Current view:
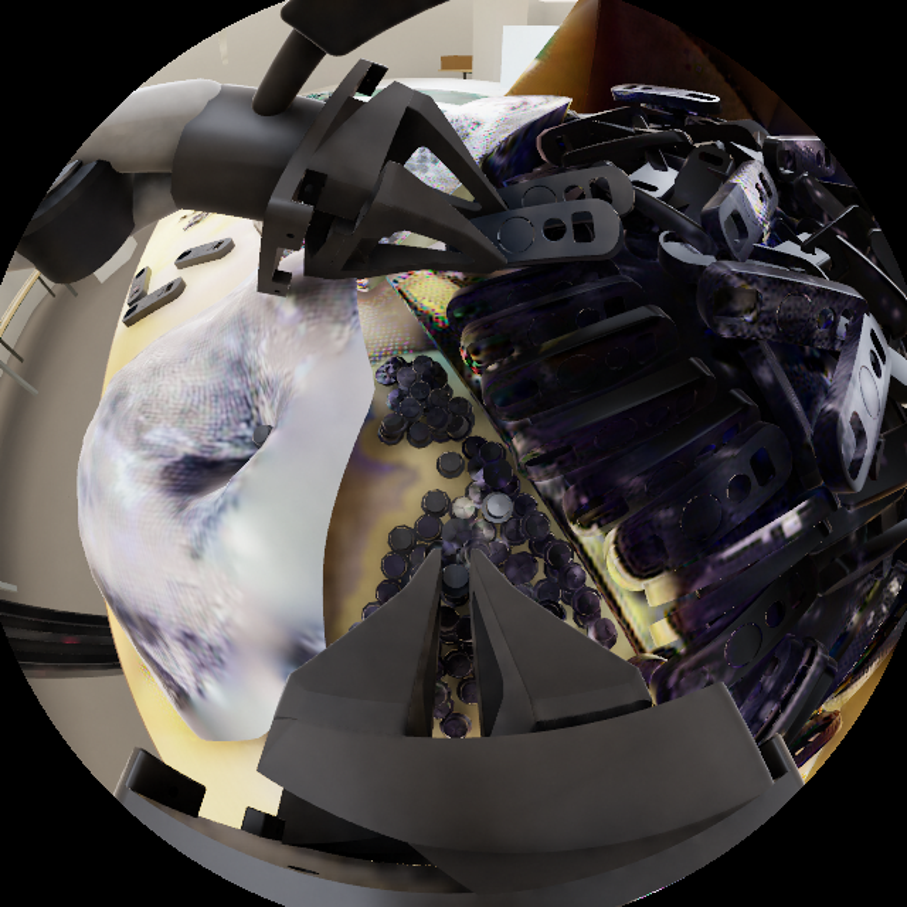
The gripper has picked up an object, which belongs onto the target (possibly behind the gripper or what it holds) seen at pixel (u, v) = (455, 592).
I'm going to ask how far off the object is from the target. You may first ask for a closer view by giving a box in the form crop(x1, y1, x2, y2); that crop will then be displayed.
crop(410, 510, 560, 660)
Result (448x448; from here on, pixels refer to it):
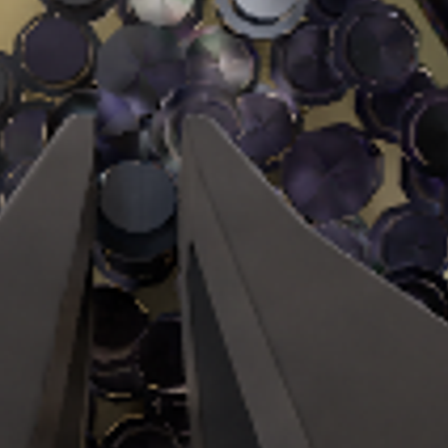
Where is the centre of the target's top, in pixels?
[135, 244]
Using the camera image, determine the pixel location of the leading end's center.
[136, 211]
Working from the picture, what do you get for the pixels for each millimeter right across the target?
7.6
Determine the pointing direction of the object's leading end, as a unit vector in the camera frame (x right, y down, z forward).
[-0.03, 0.70, 0.72]
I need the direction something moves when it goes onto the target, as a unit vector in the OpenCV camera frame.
[0.01, 0.39, 0.92]
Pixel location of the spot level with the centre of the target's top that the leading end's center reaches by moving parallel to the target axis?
[136, 213]
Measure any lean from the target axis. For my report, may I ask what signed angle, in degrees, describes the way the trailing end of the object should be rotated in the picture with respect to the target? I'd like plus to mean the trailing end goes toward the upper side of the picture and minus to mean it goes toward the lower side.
-21°
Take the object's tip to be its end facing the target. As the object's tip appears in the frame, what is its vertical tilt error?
Tip tilted down
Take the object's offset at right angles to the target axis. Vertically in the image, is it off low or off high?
High
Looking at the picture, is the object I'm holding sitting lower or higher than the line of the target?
higher
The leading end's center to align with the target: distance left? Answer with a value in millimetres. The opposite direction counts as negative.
0
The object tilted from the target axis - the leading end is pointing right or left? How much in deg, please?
Left, 3 degrees
